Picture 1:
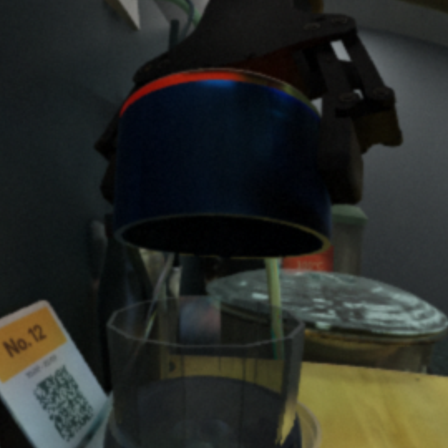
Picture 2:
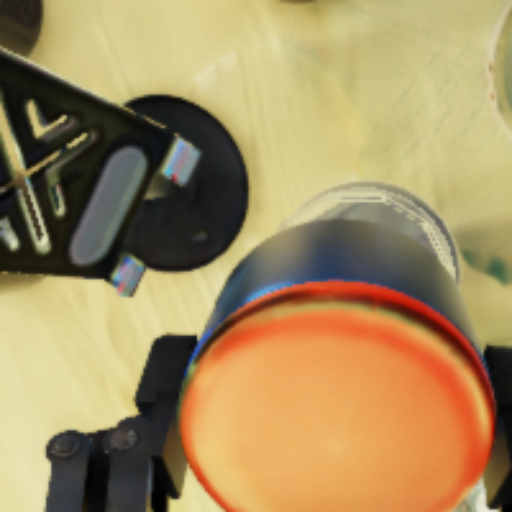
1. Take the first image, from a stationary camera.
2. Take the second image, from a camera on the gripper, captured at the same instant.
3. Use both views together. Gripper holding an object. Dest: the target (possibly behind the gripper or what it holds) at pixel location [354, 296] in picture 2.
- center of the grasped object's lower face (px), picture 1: (222, 241)
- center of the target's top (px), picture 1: (205, 315)
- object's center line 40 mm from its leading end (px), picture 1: (220, 121)
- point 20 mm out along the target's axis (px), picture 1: (204, 246)
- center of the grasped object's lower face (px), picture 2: (341, 344)
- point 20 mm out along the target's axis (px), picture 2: (347, 307)
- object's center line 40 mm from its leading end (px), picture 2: (337, 440)
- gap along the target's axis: 21 mm
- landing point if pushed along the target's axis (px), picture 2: (349, 328)
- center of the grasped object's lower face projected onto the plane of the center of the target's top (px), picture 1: (222, 309)
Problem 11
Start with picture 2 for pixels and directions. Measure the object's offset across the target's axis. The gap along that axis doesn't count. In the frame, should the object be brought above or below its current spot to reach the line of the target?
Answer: Above
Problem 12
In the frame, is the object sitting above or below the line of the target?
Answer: Below
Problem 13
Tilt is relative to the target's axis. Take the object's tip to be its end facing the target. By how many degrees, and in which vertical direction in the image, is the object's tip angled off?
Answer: 15° up
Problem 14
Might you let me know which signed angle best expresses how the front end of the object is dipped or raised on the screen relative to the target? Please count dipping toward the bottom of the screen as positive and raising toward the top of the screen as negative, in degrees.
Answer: -15°
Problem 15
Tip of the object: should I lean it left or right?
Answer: Right.
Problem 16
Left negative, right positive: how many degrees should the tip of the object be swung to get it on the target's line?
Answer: 5°
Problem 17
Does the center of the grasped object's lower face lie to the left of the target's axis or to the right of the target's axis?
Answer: left
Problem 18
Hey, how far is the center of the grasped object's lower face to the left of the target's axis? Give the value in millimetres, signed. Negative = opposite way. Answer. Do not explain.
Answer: 1
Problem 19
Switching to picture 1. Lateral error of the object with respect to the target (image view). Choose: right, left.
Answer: Right
